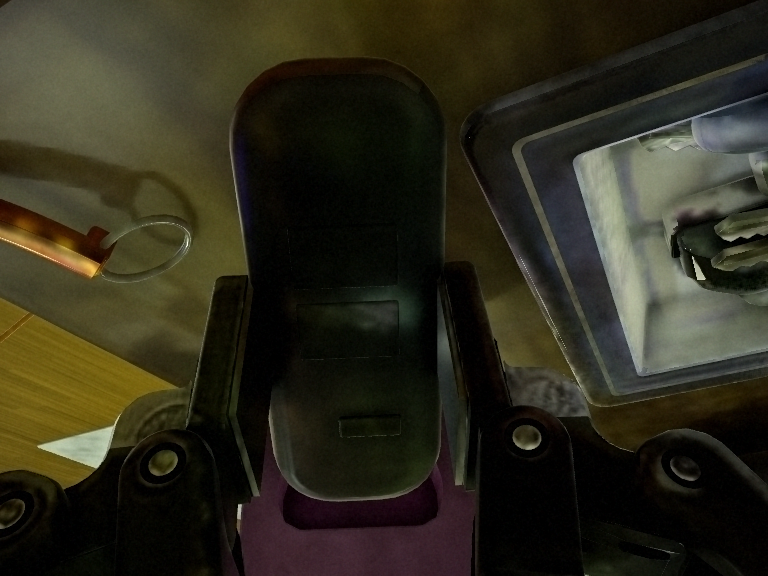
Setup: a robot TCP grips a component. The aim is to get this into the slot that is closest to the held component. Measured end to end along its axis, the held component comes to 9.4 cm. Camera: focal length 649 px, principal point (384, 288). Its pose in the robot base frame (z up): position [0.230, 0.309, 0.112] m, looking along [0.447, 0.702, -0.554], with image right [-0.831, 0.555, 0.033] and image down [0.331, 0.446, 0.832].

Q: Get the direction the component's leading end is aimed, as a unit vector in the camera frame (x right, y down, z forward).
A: [0.03, 0.88, 0.48]
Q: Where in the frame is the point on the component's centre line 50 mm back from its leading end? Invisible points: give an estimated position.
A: (348, 298)
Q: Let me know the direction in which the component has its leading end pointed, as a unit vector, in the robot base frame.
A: [0.48, 0.75, 0.46]
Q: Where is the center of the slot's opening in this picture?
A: (360, 489)
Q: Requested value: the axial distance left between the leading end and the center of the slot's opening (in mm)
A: 16.1 mm
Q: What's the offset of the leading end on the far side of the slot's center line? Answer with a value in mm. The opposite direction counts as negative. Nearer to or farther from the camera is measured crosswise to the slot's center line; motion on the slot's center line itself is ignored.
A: -4.5
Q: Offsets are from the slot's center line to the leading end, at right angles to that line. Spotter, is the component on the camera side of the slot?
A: Yes
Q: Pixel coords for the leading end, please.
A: (360, 488)
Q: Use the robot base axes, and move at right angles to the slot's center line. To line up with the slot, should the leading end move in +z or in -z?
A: -z
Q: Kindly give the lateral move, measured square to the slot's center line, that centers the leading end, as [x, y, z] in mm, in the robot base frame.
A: [-0.1, 0.1, -4.5]
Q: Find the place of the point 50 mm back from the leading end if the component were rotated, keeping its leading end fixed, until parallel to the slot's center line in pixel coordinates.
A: (360, 397)
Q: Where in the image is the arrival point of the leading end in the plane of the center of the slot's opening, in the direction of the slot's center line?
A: (360, 507)
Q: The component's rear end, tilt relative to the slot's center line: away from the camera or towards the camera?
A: Away
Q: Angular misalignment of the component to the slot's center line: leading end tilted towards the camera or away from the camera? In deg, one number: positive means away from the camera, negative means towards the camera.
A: -27
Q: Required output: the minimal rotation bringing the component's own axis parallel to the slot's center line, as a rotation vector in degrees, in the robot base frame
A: [-22, 16, -2]
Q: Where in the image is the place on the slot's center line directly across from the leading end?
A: (360, 469)
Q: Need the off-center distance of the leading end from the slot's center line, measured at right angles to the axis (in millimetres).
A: 4.5 mm
